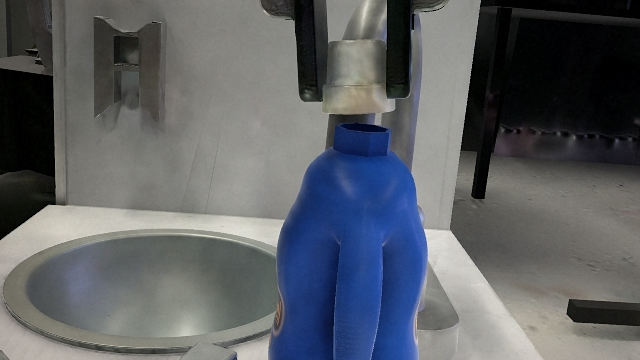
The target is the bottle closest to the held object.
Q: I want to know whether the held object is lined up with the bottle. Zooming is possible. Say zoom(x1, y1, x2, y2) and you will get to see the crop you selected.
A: zoom(300, 40, 430, 170)
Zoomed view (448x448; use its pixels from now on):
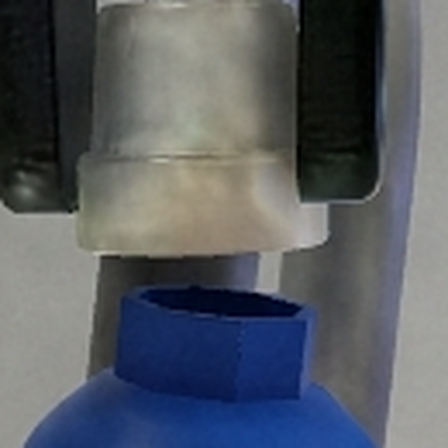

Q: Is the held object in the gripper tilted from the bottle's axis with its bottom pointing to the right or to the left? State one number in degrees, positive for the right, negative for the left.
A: 6

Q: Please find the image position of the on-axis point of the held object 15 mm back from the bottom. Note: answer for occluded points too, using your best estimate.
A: (199, 91)

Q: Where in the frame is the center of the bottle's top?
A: (219, 301)

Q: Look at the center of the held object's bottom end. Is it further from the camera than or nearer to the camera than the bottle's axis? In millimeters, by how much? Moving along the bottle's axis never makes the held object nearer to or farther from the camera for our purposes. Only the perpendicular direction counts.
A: Unclear from this view: probably between 4.0 mm nearer and 6.0 mm further. A closer look or another angle would help.

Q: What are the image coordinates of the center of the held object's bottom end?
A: (201, 245)

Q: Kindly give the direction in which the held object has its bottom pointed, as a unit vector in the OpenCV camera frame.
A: [0.03, 0.98, 0.21]

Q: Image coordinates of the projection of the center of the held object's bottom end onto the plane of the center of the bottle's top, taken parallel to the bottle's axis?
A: (196, 298)
